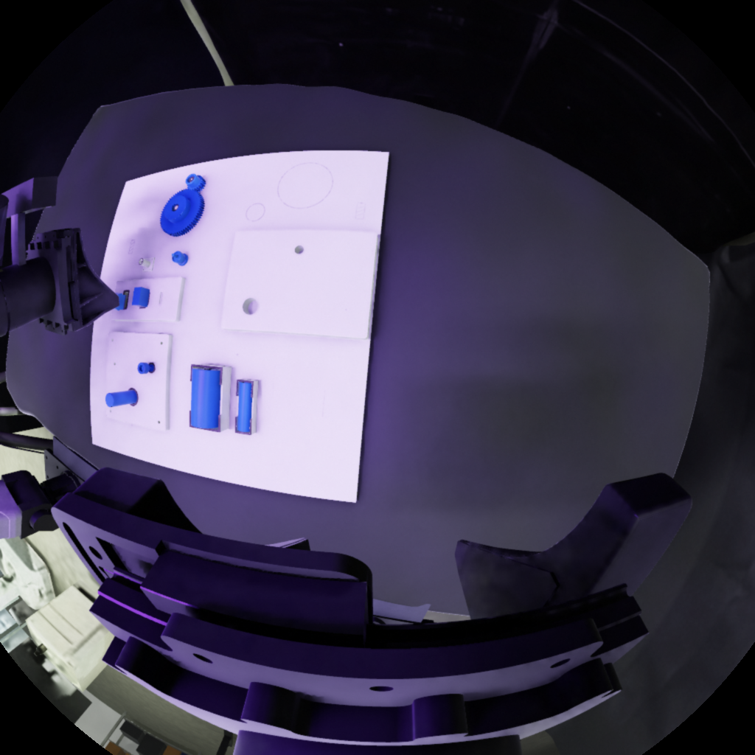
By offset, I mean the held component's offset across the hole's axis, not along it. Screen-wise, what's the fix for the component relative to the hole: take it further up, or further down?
Take it further up on the screen.
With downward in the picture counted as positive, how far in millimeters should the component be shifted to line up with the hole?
-3.5 mm
